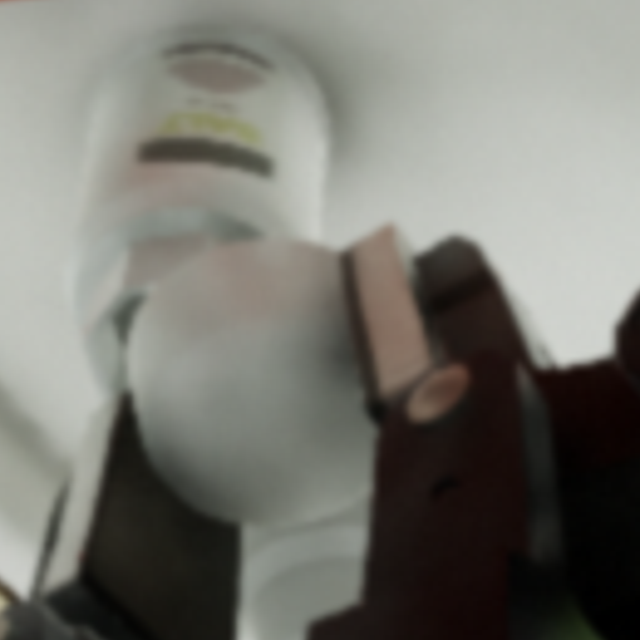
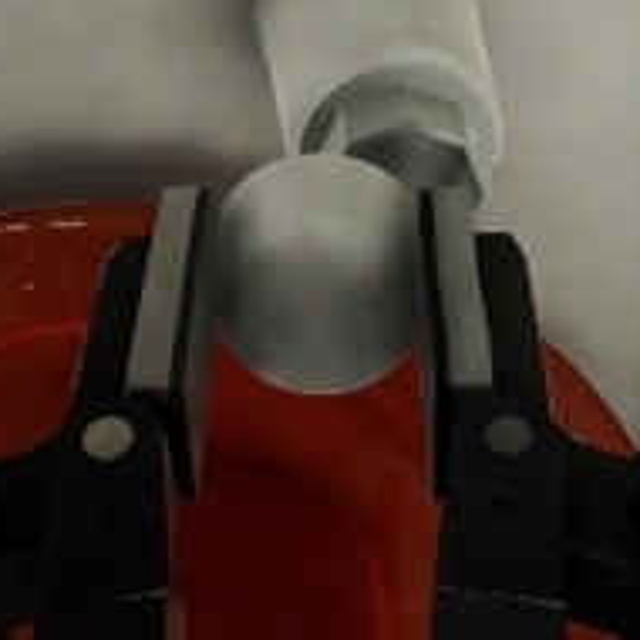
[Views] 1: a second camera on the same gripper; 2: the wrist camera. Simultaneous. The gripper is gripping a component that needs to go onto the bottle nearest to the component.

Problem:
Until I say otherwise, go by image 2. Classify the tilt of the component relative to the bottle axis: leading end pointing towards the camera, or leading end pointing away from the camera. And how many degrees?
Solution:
away, 4 degrees

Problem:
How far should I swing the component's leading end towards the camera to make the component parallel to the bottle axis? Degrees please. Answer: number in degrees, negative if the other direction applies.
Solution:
4

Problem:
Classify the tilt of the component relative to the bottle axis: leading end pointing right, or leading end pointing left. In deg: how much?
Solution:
right, 5 degrees

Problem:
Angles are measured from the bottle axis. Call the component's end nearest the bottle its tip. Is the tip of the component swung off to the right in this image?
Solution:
Yes.
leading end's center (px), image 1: (265, 356)
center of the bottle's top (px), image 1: (183, 360)
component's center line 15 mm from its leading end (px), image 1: (280, 440)
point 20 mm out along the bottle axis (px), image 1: (172, 465)
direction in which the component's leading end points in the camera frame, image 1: [-0.15, -0.38, 0.91]
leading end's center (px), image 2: (321, 251)
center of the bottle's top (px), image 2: (407, 195)
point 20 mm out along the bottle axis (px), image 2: (426, 277)
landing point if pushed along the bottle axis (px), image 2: (316, 208)
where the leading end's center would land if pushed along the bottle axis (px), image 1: (265, 303)
